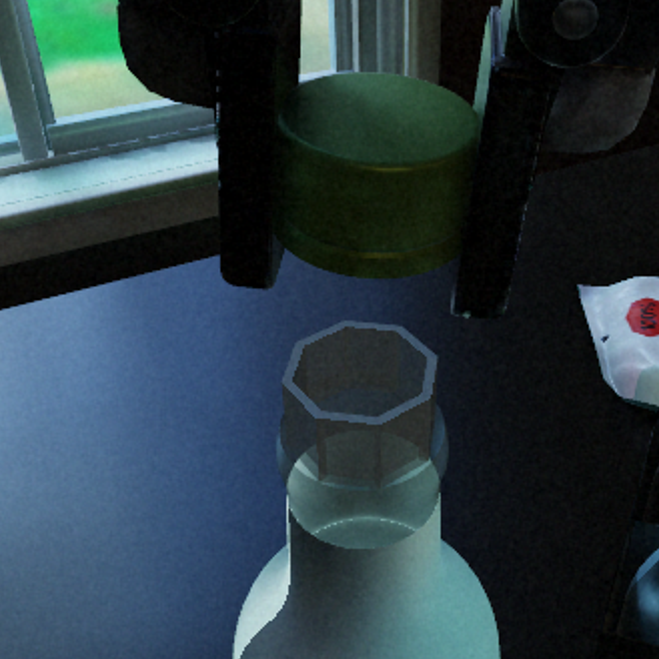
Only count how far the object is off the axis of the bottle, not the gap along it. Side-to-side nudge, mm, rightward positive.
-1.6 mm

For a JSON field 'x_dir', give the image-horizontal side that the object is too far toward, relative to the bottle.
right

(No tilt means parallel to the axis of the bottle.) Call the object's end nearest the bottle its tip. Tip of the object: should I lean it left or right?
Right.

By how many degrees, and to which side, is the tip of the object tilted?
4.6° to the left

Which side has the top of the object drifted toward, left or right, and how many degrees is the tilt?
Right, 4.6°

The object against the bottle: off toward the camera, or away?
away

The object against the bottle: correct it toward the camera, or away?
toward the camera

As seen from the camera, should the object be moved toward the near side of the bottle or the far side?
near
